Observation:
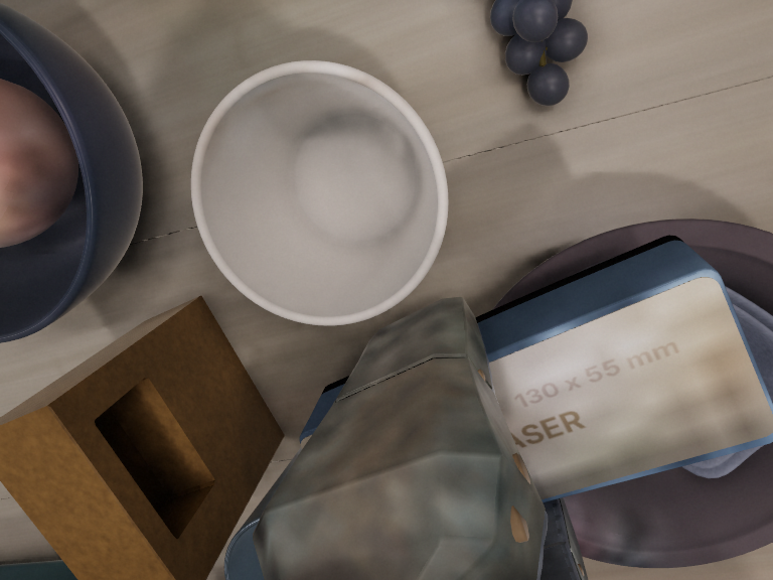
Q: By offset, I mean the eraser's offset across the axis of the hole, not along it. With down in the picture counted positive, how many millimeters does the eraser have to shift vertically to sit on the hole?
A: -27.0 mm

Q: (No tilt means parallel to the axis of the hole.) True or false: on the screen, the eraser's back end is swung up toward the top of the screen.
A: True

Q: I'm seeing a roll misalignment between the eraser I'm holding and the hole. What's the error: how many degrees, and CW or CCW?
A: 2° CCW

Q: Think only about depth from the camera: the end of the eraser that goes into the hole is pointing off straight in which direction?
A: Away from the camera
